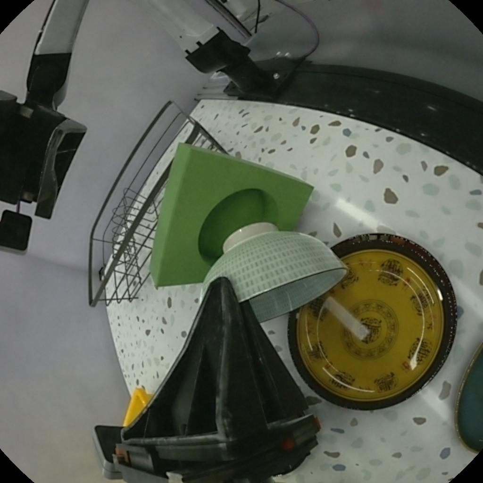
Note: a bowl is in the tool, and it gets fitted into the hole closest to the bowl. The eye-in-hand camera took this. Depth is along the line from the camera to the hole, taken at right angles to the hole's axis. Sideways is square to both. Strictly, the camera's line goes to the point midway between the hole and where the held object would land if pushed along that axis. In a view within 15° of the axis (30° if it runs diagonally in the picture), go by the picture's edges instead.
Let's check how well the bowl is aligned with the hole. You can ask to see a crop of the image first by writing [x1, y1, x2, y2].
[170, 120, 390, 340]
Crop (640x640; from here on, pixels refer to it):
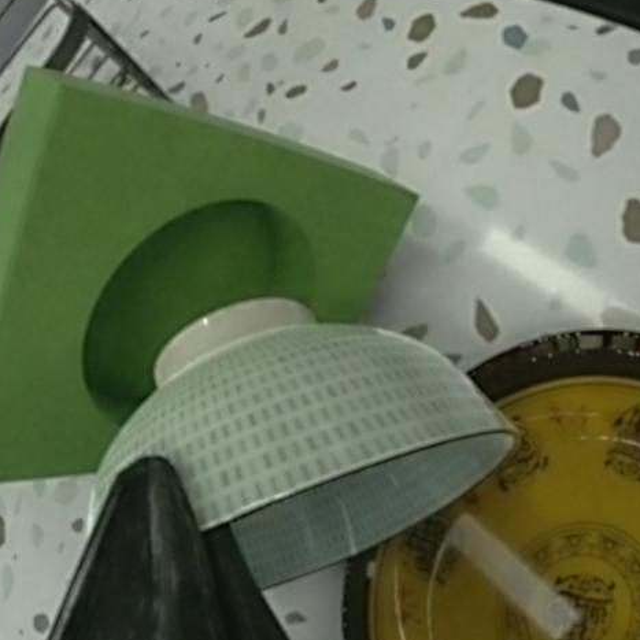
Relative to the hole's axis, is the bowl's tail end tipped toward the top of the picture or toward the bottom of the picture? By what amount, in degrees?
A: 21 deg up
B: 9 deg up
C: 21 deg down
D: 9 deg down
C
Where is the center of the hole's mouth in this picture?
x=209, y=326
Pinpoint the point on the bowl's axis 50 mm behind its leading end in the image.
x=301, y=513
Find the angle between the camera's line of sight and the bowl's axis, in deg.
62 deg
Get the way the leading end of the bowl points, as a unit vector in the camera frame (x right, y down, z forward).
[-0.31, -0.82, 0.48]
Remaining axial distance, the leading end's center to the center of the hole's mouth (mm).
13.6 mm
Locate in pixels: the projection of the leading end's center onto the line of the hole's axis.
x=234, y=351
